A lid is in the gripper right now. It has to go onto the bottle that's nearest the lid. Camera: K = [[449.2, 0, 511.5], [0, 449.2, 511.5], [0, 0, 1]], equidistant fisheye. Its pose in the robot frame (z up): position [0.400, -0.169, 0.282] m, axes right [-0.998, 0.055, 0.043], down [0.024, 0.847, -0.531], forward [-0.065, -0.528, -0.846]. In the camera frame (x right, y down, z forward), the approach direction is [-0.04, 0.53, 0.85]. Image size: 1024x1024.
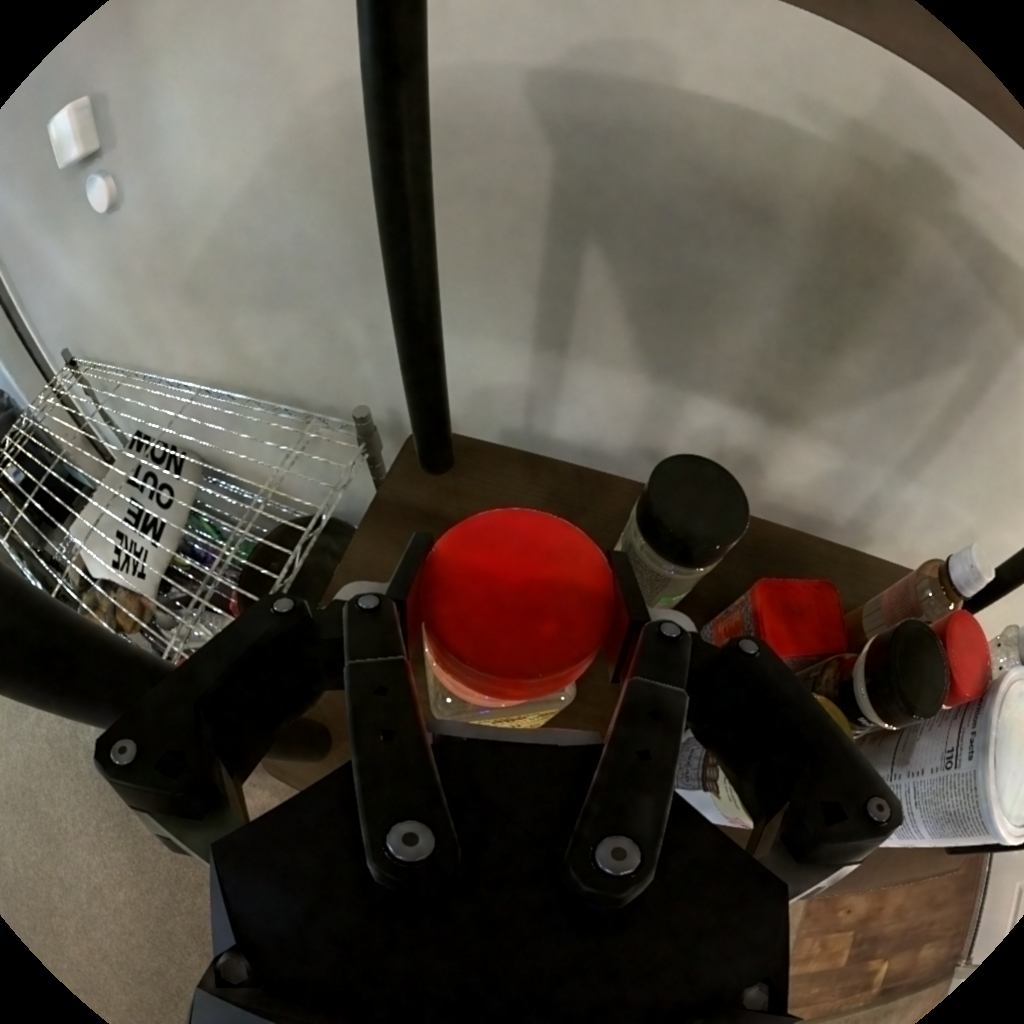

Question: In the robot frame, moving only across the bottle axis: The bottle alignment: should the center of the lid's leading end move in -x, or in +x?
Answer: +x
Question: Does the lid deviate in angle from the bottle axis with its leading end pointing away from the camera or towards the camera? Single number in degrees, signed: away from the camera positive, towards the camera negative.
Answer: -8
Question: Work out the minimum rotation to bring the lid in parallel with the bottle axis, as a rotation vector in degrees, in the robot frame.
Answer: [-8, 2, 0]
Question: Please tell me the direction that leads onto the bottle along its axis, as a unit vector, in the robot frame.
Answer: [0.00, 0.00, -1.00]
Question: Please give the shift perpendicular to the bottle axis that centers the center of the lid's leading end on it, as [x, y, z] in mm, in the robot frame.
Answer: [5.2, -1.0, 0.0]
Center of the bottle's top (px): x=496, y=635
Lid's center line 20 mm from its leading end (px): x=519, y=582
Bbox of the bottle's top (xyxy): [423, 569, 568, 706]
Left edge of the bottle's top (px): x=424, y=626
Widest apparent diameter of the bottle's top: 145 px
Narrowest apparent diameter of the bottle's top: 136 px
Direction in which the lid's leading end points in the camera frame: [-0.07, 0.64, 0.76]
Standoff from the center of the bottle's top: 24.4 mm
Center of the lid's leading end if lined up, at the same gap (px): x=497, y=612
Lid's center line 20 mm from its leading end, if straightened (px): x=518, y=591
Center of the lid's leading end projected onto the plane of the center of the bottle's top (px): x=511, y=637
